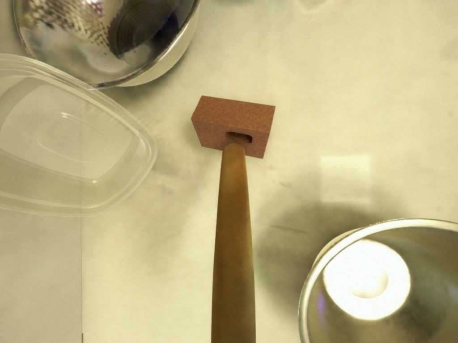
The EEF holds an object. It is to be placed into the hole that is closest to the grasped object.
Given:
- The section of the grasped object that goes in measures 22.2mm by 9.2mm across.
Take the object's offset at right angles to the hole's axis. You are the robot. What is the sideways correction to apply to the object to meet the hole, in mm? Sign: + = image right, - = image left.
+2.2 mm
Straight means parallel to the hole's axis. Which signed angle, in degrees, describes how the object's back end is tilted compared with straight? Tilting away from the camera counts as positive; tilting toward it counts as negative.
-14°
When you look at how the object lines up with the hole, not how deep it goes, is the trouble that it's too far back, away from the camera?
Yes
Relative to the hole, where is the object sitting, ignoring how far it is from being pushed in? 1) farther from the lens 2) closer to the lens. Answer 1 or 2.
1
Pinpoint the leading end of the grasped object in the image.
(233, 146)
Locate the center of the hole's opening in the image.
(238, 137)
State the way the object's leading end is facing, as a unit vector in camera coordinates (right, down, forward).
[0.02, -0.81, 0.59]
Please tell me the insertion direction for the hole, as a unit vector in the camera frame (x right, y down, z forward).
[0.27, -0.88, 0.39]
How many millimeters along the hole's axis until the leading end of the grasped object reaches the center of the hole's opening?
7.7 mm
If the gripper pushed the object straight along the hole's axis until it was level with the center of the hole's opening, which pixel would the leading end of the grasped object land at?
(235, 140)
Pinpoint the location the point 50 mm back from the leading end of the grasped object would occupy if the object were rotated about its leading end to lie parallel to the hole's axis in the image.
(218, 193)
